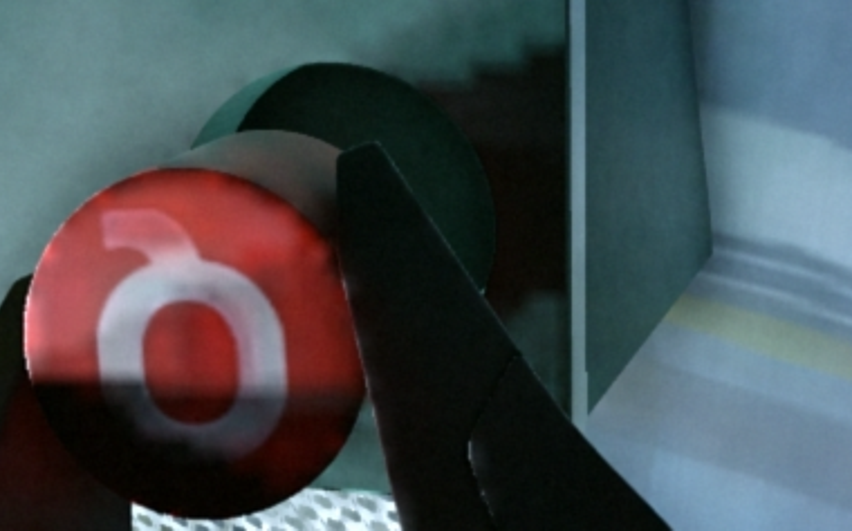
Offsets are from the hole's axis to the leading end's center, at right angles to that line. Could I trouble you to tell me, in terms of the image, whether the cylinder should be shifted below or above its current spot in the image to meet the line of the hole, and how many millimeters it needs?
Above, 5 mm
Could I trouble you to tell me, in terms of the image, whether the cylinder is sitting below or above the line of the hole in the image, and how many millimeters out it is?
Below, 5 mm
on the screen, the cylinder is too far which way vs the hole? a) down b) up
a
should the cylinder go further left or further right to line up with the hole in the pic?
further right
